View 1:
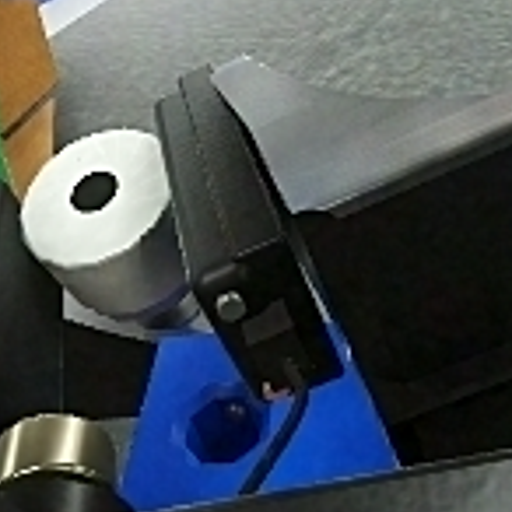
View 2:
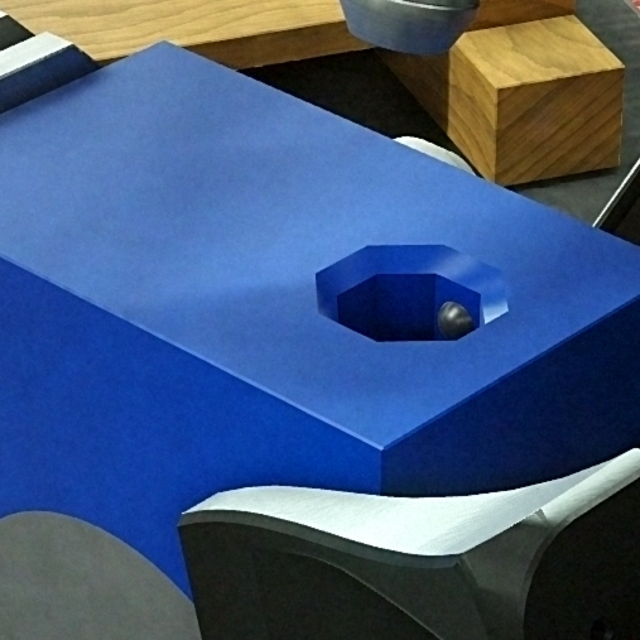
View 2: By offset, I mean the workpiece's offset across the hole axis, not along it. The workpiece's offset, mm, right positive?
-2.0 mm
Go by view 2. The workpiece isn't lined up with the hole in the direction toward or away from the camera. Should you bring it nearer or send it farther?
Farther
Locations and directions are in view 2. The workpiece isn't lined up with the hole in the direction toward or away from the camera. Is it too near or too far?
Too near
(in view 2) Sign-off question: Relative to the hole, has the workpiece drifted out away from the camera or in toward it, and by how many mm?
In toward the camera, 1.8 mm
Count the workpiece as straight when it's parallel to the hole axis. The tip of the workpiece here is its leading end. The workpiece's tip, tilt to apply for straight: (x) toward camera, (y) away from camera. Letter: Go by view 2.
y
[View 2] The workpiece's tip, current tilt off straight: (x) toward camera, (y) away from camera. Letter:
x
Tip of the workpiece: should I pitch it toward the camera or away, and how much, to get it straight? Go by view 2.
Away, 14°
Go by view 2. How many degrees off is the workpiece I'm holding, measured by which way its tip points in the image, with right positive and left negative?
-10°
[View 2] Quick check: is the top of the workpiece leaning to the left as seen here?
No.
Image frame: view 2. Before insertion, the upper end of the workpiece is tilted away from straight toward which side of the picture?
Right
